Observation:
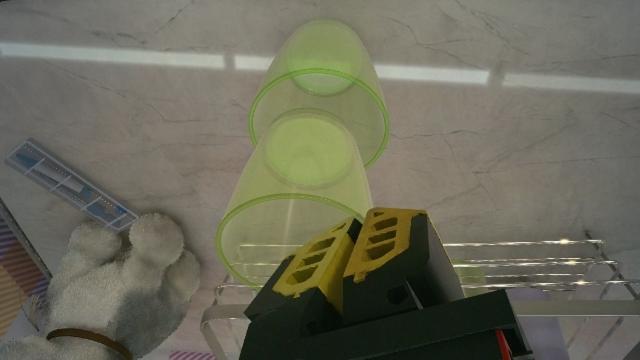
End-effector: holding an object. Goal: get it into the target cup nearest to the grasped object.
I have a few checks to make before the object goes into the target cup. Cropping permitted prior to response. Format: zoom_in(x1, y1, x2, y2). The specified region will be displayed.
zoom_in(170, 20, 480, 330)
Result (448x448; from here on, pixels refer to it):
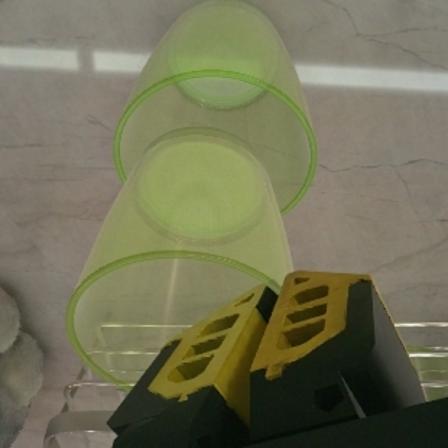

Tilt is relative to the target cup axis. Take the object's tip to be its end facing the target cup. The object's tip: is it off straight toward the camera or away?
Away, by 2°.

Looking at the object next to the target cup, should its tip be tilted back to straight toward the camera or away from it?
Its tip should be tilted back toward the camera.

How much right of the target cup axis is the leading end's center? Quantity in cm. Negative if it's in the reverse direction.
-0.45

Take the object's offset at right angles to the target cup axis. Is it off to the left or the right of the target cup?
left

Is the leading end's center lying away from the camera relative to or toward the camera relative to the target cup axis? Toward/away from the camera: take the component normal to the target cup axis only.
Away

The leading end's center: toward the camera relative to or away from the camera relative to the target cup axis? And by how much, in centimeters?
Away, 0.32 cm

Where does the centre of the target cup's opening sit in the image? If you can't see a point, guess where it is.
(214, 162)

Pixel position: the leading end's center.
(201, 181)

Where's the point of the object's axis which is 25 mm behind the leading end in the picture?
(197, 222)

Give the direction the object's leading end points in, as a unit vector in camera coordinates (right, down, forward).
[0.05, -0.67, 0.74]

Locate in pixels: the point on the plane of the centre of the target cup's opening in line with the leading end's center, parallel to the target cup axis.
(203, 168)

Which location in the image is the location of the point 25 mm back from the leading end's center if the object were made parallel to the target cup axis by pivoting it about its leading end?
(197, 223)
